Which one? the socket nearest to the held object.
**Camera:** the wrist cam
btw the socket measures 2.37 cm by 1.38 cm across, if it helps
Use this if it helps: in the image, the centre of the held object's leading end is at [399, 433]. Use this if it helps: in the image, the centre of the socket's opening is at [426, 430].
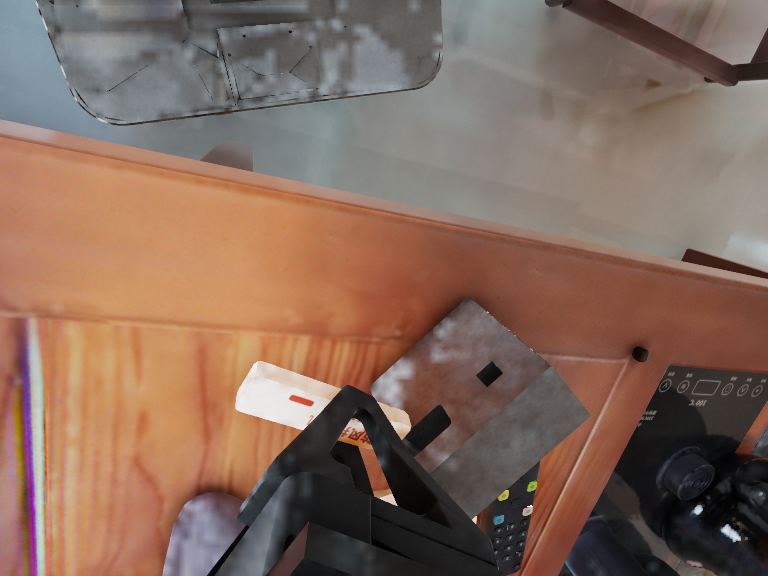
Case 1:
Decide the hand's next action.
Swing the held object's tail end 17° up in the image and 8° toward the camera, pivoting on its leading end. Twist it 9° counterclockwise, as seen from its tail end. Move the held object 0.0086 m up in the image and 0.0065 m toward the camera. Then push it straight in.
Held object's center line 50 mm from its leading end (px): [298, 401]
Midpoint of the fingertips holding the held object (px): [348, 412]
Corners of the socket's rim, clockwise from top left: [402, 437], [440, 403], [452, 422], [412, 459]
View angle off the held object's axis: 58°
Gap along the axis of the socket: 0.0056 m
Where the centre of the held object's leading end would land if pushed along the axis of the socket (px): [407, 439]
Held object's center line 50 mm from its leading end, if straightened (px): [323, 374]
